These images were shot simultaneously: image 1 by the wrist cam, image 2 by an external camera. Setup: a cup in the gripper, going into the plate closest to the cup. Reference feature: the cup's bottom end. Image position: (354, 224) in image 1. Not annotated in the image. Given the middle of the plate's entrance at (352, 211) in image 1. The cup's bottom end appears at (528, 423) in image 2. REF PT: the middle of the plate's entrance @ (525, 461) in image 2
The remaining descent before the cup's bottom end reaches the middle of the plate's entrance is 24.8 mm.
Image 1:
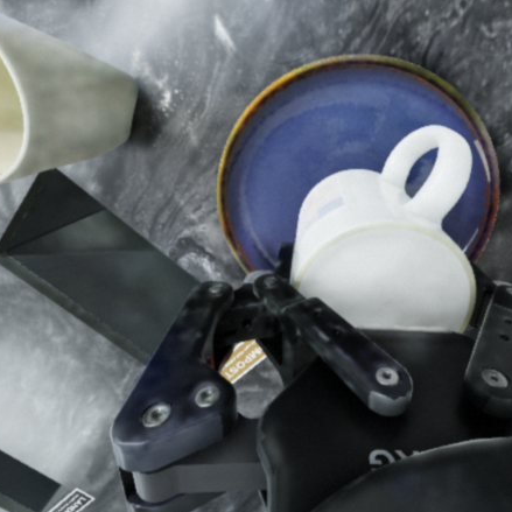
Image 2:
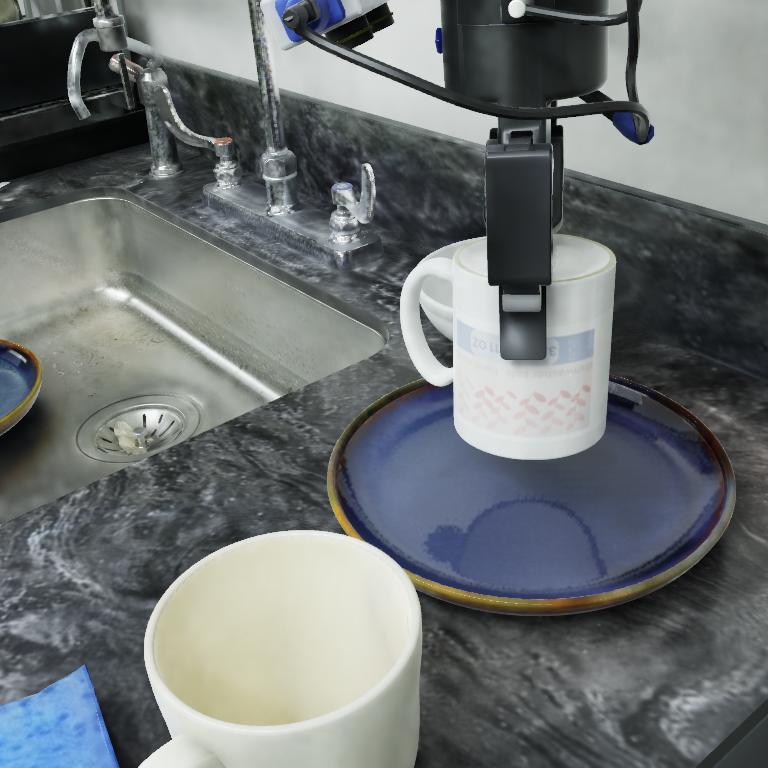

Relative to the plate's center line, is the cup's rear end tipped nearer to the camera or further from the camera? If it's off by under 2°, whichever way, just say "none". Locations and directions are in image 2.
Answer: further
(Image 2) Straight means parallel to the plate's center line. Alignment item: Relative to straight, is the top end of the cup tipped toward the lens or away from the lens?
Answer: The top end is tipped 6° away from the lens.
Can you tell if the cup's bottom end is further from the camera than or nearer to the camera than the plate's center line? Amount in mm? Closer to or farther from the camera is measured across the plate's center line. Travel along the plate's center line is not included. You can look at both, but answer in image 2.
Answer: 1.3 mm further
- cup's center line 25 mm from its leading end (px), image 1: (359, 239)
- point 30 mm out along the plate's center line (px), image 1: (353, 225)
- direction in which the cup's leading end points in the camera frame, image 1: [-0.02, -0.37, 0.93]
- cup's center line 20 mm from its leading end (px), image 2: (529, 390)
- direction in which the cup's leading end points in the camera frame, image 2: [0.04, 0.90, 0.43]
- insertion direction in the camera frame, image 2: [0.07, 0.85, 0.52]
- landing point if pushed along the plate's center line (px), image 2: (528, 460)
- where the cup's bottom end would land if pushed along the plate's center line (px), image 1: (353, 213)
